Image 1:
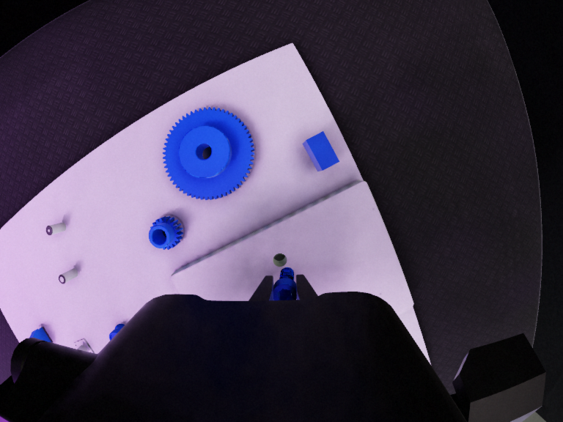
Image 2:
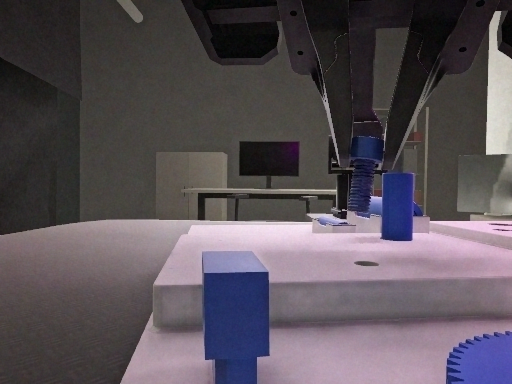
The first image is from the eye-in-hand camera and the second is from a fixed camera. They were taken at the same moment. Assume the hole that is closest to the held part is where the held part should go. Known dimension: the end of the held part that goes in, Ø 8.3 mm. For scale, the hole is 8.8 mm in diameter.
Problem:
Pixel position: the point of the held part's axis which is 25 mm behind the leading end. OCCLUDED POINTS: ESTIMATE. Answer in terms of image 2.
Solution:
(367, 148)
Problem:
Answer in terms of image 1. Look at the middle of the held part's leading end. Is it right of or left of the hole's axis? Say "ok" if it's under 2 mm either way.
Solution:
Right
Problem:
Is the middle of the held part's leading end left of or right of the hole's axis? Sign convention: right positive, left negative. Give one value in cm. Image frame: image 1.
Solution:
+0.3
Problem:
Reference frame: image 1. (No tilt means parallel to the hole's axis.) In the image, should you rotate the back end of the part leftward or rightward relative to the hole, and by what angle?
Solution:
Rightward, 8°
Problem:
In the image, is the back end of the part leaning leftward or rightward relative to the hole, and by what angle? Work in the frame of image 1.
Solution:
Leftward, 8°
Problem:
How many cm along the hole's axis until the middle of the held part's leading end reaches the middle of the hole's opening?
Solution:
1.9 cm
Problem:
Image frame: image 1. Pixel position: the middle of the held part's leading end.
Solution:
(287, 273)
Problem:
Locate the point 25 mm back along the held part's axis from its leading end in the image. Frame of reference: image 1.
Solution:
(284, 292)
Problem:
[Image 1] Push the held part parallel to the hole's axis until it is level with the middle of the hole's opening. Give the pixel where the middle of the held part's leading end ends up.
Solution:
(285, 264)
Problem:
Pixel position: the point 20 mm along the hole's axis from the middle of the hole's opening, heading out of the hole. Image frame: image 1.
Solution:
(281, 269)
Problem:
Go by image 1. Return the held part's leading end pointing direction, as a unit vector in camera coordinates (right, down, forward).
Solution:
[0.07, -0.21, 0.97]
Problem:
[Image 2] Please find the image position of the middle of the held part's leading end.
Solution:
(358, 212)
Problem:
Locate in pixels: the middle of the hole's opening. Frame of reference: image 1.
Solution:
(279, 260)
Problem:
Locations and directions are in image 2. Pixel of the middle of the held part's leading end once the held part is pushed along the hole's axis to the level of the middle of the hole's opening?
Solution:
(357, 261)
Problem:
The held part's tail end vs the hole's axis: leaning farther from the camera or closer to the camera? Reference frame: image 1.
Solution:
Farther
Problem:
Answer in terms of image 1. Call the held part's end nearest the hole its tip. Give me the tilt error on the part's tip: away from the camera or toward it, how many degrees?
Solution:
Toward the camera, 5°
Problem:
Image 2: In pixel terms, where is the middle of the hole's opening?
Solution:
(366, 263)
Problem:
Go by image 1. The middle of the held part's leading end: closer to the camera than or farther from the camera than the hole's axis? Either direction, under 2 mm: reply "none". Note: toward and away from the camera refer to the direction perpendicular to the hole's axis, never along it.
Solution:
Farther
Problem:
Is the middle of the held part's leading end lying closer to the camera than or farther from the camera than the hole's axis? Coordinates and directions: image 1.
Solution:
Farther
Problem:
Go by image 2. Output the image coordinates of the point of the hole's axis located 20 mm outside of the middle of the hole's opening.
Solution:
(367, 210)
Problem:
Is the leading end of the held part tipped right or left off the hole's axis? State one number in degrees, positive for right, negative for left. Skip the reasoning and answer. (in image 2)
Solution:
-7
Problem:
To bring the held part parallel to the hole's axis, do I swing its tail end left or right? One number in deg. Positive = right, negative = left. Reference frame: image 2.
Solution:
-7
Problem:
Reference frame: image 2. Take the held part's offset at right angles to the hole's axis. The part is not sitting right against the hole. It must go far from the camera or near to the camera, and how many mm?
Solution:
Near to the camera, by 3 mm.
